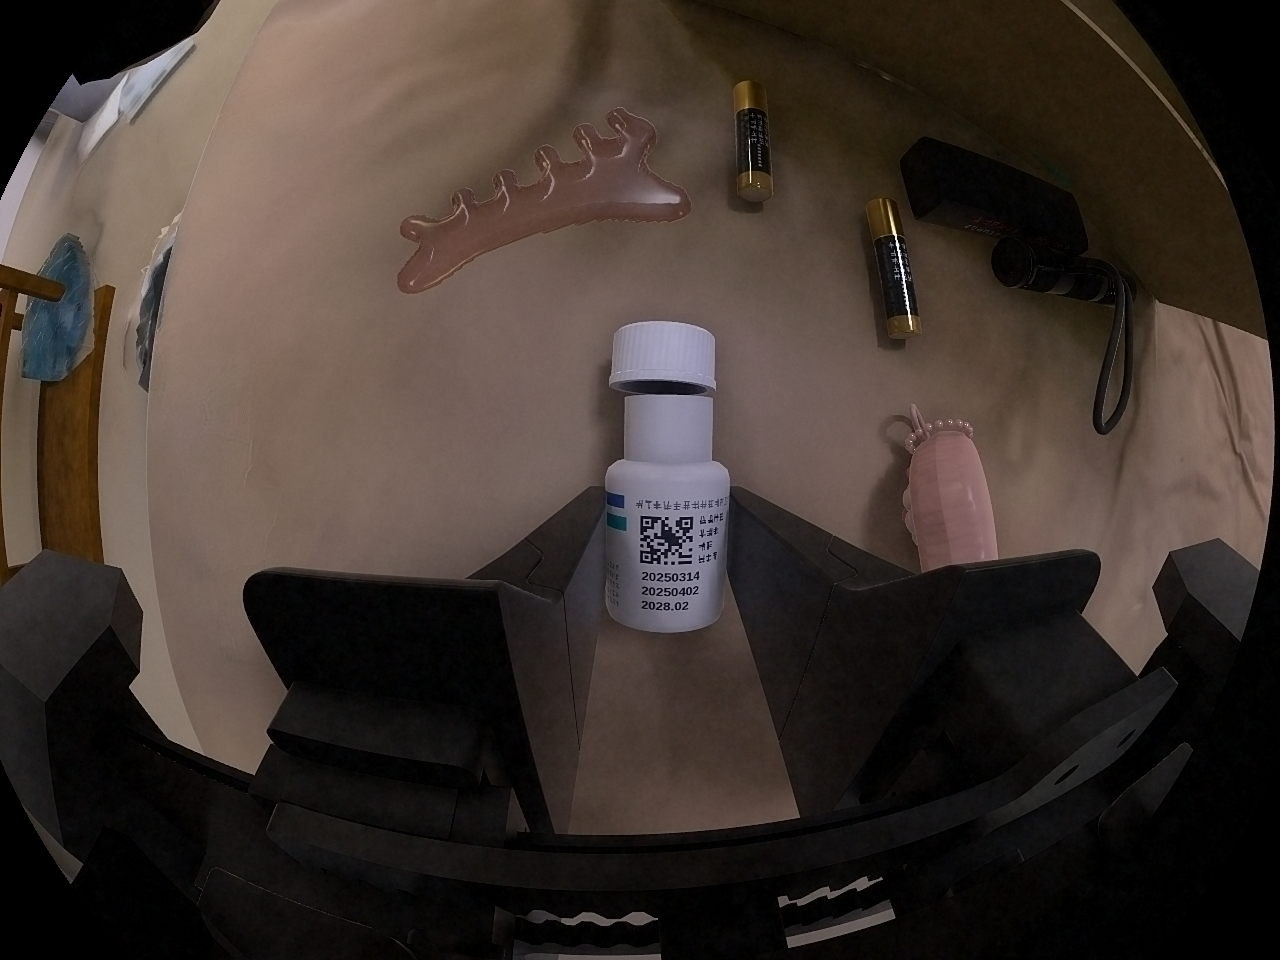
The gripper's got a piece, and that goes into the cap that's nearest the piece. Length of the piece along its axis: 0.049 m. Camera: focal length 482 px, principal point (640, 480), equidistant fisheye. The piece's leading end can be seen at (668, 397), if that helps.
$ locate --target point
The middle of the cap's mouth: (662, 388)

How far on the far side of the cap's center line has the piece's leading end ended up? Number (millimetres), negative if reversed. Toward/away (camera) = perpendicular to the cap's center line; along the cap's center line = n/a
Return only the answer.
-7.7
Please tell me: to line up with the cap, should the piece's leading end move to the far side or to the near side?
far side
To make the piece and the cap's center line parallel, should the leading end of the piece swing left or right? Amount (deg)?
2° right
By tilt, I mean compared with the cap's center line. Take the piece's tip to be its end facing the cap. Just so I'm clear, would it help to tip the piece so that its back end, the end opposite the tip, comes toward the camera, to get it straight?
Yes
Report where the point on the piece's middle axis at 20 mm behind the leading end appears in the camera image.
(667, 490)
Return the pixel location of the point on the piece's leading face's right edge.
(712, 398)
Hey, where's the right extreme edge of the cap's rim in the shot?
(707, 390)
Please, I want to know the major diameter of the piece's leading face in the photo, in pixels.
88
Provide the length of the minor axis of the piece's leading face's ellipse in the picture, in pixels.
6
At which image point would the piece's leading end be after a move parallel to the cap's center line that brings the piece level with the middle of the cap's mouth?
(669, 383)
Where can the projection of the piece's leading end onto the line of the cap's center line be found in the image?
(661, 402)
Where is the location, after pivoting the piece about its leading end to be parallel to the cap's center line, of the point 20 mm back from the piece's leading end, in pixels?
(664, 490)
